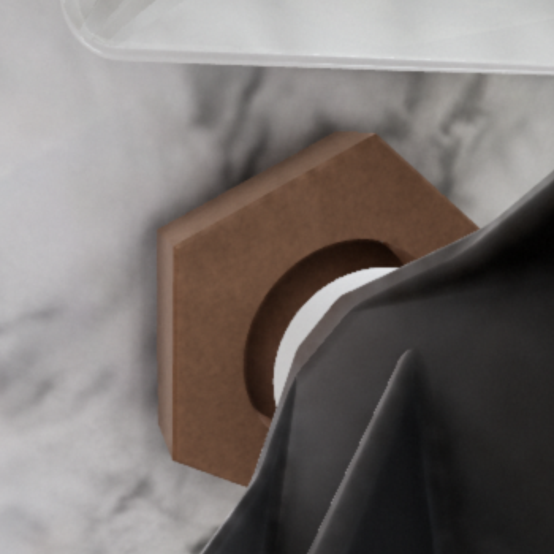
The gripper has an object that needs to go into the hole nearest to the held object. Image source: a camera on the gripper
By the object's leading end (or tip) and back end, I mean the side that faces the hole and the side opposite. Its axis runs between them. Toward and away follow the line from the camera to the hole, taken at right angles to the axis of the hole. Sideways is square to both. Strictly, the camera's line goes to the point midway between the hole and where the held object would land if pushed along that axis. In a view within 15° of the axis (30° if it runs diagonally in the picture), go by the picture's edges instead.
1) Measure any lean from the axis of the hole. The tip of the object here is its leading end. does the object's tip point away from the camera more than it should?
yes

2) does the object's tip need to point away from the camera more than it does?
no

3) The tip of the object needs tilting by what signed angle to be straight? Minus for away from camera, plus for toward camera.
+14°

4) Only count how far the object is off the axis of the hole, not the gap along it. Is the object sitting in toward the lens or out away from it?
out

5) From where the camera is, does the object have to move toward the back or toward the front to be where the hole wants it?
front

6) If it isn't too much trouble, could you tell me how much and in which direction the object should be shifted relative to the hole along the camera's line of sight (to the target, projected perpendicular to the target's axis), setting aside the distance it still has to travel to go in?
0.7 mm toward the camera
